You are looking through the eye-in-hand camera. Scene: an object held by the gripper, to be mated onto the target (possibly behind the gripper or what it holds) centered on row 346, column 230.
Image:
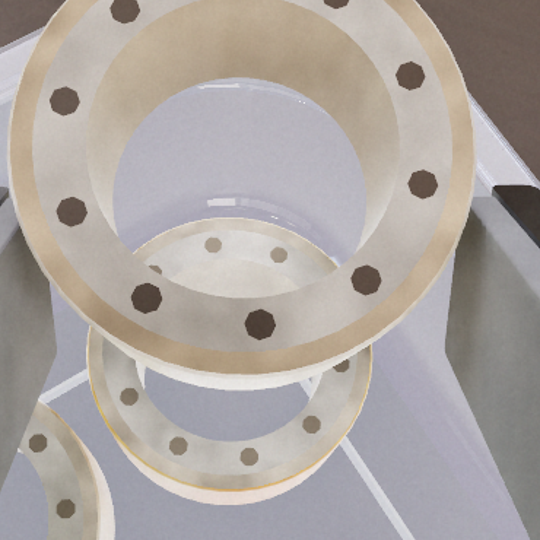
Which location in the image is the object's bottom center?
(240, 199)
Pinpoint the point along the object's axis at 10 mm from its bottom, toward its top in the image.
(241, 170)
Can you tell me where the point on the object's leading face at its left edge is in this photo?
(48, 185)
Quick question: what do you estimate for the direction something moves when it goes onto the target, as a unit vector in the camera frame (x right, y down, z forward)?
[-0.04, 0.30, 0.95]
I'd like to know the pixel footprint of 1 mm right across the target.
7.0
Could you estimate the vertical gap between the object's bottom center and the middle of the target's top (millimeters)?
34
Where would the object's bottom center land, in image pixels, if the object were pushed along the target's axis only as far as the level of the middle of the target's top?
(232, 302)
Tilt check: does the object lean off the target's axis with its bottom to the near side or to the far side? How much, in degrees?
10.4 deg to the far side
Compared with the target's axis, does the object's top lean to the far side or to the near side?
Near side
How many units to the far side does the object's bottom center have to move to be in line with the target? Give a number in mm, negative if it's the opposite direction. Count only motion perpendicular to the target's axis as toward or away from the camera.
-7
